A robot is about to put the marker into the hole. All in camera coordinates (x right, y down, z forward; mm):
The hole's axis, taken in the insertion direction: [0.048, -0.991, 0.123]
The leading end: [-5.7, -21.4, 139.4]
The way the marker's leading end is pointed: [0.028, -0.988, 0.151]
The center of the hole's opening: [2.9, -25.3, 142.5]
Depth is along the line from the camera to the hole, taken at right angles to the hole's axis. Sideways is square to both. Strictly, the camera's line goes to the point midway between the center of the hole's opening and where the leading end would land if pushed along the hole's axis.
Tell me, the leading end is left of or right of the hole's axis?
Left
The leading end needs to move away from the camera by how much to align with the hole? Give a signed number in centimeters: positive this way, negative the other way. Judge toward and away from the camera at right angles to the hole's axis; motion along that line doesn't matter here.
0.24
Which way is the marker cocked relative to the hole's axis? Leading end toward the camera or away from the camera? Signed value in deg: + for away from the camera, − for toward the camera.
1.6
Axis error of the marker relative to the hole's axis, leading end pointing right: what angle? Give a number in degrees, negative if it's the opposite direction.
-1.1
